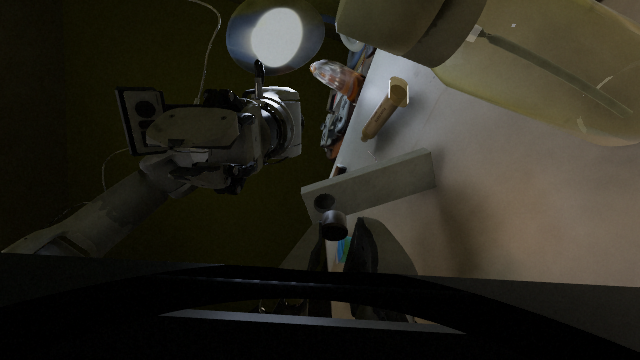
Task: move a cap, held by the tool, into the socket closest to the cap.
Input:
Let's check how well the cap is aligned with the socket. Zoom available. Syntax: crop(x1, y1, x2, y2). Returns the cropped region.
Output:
crop(280, 160, 380, 260)
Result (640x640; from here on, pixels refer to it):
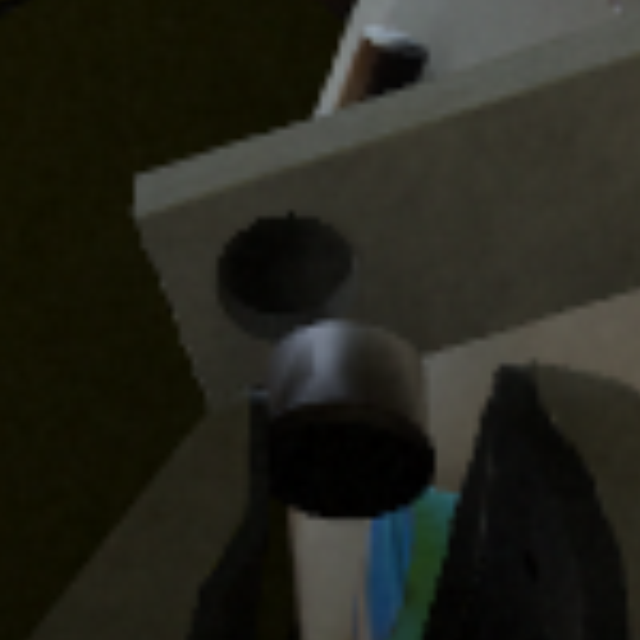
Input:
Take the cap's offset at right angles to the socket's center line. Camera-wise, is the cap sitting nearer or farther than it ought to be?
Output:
nearer
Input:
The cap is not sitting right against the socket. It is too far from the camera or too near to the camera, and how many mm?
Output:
Too near to the camera, by 4.0 mm.
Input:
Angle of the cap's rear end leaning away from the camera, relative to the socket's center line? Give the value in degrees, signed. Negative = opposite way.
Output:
21
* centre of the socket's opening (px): [288, 279]
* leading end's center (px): [346, 372]
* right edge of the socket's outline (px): [359, 267]
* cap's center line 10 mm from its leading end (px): [342, 463]
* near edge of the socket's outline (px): [276, 215]
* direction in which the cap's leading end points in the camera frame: [0.07, -0.70, 0.71]
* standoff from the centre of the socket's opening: 27.6 mm
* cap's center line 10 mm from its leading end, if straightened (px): [357, 431]
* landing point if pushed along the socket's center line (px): [319, 241]
